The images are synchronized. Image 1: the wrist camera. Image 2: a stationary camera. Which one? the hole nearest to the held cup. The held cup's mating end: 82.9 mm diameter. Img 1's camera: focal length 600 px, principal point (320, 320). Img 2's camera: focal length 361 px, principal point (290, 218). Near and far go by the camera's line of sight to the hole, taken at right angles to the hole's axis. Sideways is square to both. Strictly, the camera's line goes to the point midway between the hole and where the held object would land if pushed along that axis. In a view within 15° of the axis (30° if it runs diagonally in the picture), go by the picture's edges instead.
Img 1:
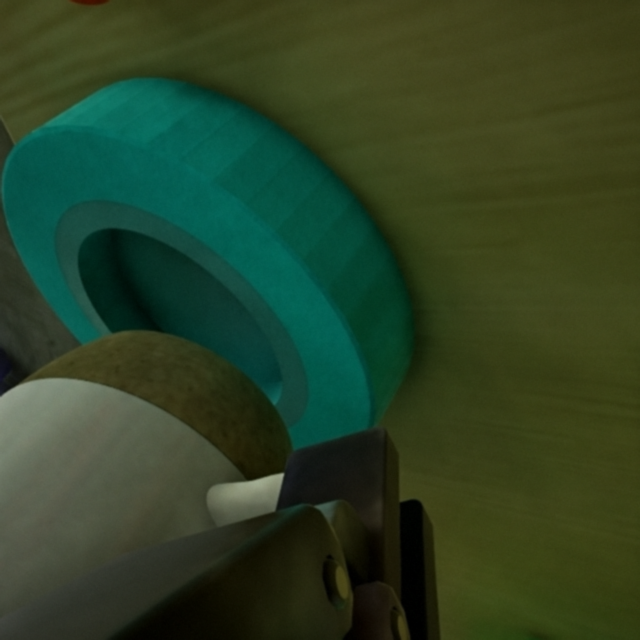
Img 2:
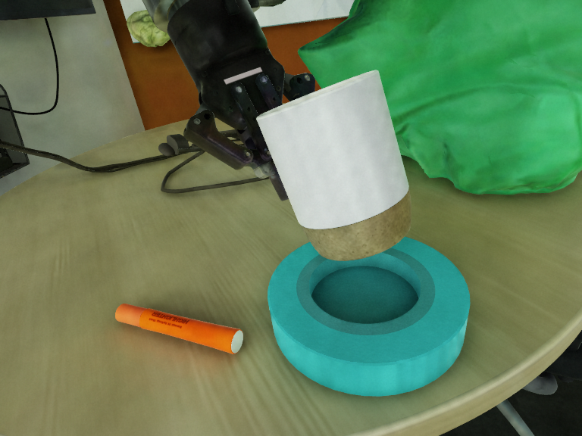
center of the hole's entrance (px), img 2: (363, 282)
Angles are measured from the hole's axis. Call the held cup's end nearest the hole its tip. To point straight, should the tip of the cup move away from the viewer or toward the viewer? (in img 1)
toward
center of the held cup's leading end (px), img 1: (182, 428)
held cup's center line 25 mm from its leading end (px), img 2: (353, 208)
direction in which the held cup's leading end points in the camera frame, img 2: [0.35, 0.88, 0.32]
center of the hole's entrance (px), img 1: (176, 331)
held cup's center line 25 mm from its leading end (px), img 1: (139, 488)
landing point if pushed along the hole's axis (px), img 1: (232, 365)
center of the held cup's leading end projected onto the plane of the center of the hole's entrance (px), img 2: (363, 263)
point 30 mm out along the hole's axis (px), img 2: (362, 250)
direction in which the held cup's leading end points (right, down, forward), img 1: [0.30, -0.53, 0.79]
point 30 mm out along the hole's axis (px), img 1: (117, 394)
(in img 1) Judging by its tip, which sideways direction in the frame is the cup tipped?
Left
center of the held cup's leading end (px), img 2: (362, 236)
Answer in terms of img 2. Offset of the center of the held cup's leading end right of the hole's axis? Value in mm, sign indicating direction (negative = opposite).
0.5
